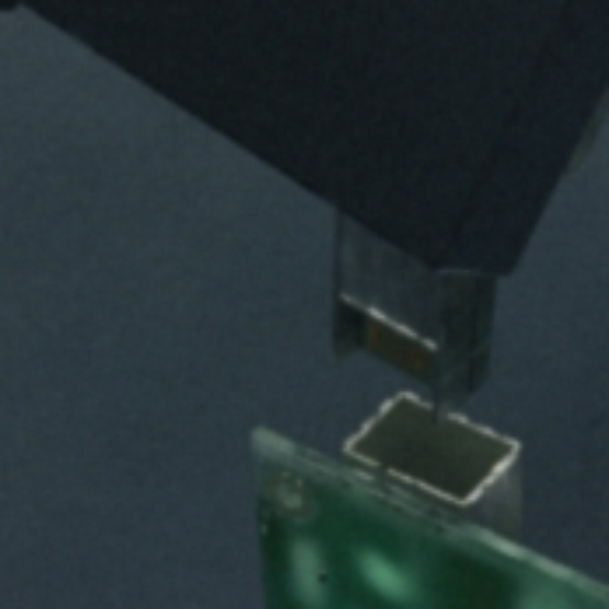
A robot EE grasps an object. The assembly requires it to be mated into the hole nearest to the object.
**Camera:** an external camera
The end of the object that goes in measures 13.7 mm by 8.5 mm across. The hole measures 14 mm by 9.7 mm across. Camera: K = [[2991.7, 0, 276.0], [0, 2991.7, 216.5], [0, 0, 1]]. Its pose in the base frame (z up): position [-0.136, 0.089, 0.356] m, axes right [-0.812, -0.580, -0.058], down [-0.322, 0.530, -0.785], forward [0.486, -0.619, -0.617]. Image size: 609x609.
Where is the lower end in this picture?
[408, 377]
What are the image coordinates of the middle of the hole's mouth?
[431, 448]
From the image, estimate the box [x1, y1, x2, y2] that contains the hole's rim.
[345, 395, 517, 503]
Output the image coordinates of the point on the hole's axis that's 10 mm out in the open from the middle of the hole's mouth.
[429, 372]
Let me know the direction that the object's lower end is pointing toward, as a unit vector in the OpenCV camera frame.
[-0.01, 0.75, 0.66]
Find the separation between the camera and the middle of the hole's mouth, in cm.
29.9 cm
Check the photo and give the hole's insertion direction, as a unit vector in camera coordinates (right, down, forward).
[0.06, 0.78, 0.62]
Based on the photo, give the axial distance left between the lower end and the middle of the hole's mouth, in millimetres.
7.9 mm
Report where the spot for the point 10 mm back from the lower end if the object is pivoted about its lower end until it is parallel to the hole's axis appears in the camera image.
[405, 299]
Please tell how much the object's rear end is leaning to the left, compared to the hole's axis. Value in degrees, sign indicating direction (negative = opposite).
-4
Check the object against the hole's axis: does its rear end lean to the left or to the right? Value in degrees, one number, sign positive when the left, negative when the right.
-4
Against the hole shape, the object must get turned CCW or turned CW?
CCW
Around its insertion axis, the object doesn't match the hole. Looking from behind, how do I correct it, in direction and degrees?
Counter-clockwise by 3°
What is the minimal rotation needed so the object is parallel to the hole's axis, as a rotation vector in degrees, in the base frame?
[0, 5, 0]
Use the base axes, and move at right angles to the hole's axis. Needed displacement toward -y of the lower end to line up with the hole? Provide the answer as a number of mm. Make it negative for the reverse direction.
-0.4
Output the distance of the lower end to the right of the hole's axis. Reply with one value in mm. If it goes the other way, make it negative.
-2.0
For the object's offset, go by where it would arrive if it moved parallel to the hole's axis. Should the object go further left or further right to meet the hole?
right
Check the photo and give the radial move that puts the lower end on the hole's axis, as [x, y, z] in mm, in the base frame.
[-2.7, 0.4, 0.0]
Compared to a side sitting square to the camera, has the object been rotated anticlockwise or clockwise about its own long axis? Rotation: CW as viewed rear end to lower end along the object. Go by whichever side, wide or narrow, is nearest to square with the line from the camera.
Clockwise
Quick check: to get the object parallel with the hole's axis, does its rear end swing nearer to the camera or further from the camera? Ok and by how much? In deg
Further, 3°
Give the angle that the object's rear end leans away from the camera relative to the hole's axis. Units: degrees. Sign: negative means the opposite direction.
-3
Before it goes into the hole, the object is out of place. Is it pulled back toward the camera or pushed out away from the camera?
Pushed out
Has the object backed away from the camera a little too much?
Yes
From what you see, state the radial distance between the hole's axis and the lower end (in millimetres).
2.7 mm
